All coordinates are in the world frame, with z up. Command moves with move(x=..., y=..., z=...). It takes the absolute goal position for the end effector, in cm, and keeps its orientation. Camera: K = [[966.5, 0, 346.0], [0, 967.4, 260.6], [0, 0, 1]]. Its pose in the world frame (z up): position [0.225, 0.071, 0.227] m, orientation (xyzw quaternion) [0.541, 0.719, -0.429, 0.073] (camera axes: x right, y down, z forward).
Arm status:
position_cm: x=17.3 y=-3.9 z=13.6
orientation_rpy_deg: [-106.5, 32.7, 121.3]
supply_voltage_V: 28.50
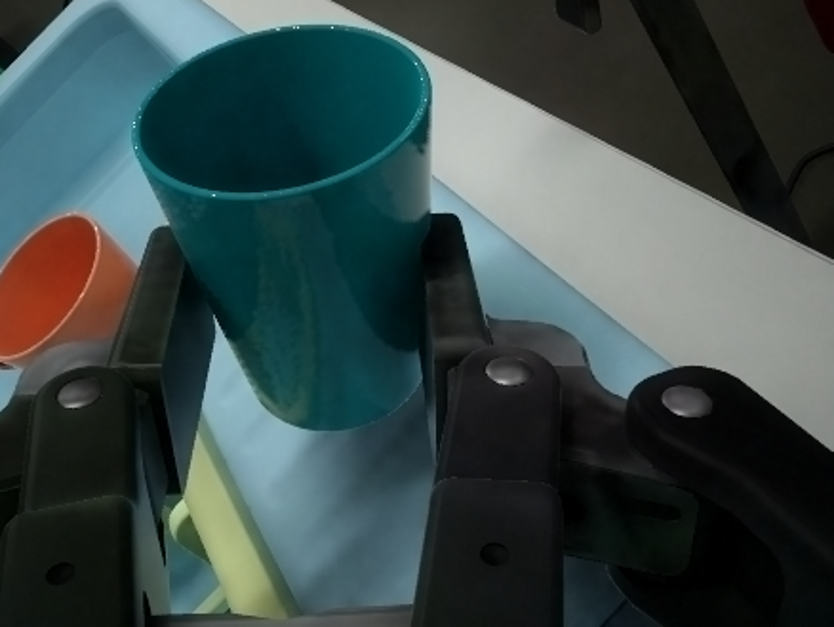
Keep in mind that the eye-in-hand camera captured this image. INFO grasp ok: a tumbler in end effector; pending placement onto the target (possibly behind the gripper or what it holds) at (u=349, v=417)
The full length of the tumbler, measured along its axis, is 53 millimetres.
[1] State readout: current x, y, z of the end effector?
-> x=17.3 y=-3.9 z=13.6

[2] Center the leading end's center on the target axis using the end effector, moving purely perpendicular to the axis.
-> move(x=17.8, y=-4.5, z=13.6)
